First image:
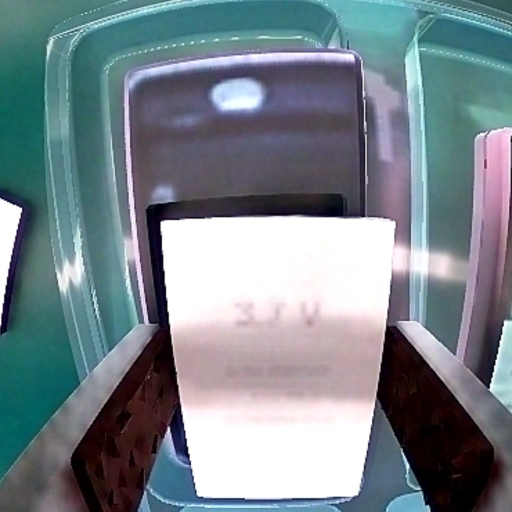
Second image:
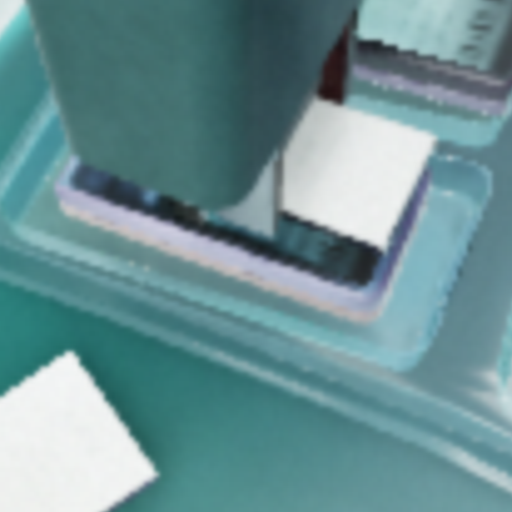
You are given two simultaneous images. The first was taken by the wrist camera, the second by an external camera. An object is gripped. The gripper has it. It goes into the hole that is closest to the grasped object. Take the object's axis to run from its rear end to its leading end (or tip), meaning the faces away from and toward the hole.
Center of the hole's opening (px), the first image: [251, 347]
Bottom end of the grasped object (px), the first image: [278, 376]
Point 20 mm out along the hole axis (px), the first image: [242, 391]
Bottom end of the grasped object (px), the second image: [298, 160]
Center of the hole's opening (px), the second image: [281, 188]
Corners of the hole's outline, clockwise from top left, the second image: [206, 103], [419, 166], [368, 288], [148, 209]
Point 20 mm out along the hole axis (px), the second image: [279, 151]
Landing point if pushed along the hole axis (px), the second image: [298, 176]
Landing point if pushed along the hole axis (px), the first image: [278, 359]
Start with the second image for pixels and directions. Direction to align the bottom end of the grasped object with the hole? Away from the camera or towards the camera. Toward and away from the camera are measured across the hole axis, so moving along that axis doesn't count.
Towards
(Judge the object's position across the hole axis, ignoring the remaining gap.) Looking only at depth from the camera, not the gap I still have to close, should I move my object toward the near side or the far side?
Toward the near side.
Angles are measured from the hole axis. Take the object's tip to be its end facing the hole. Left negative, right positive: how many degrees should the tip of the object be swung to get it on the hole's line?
2°
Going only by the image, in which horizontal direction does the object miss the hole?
Rightward
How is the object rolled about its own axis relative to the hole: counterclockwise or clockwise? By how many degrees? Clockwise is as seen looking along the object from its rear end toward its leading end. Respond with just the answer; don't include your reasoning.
2° clockwise
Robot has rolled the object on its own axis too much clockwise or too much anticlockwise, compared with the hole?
clockwise
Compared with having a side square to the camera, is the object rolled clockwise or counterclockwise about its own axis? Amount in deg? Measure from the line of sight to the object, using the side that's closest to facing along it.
22° clockwise
